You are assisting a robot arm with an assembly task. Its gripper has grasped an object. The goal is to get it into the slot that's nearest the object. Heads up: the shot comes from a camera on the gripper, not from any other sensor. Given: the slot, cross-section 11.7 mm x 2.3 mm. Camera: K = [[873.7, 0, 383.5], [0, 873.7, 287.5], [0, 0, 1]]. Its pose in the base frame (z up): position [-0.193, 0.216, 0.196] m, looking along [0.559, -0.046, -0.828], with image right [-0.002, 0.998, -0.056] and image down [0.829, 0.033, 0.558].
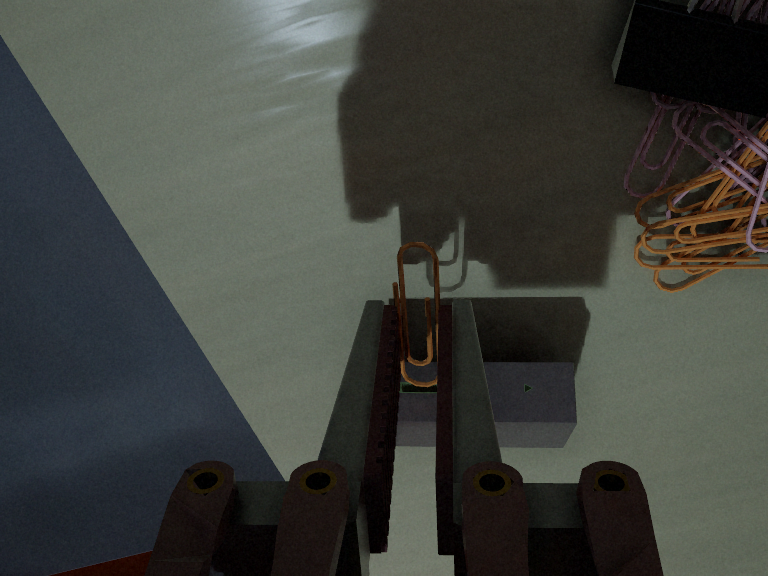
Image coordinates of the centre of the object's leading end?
(422, 385)
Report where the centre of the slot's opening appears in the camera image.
(424, 387)
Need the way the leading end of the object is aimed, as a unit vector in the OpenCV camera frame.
[0.07, 0.71, 0.70]
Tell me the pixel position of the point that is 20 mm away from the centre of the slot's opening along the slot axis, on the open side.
(421, 365)
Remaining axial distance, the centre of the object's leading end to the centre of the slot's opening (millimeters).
Can't tell exactly from nearly end-on: probably 0 to 9 mm. A side view would settle it.
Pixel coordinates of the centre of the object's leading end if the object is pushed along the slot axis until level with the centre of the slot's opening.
(422, 391)
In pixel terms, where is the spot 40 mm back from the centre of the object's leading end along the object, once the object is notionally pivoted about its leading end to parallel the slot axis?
(414, 334)
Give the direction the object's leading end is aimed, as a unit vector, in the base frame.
[0.98, 0.06, -0.18]
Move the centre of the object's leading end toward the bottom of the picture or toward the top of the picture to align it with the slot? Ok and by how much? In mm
up, 0.9 mm
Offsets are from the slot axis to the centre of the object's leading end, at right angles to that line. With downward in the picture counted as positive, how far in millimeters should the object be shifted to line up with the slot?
-0.9 mm
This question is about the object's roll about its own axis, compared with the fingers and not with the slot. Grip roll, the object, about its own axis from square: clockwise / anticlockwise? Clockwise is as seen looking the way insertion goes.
clockwise
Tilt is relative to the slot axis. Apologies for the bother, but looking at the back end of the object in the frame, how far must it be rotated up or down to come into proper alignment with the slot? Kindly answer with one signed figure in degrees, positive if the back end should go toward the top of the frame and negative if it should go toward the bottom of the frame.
-24°
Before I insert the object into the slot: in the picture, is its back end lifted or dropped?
Lifted
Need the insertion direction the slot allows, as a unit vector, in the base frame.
[0.82, 0.05, -0.57]
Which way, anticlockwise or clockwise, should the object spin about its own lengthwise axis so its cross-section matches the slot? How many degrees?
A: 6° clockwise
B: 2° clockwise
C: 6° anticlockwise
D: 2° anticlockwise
C
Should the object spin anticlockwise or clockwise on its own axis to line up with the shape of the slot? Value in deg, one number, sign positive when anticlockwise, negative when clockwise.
6
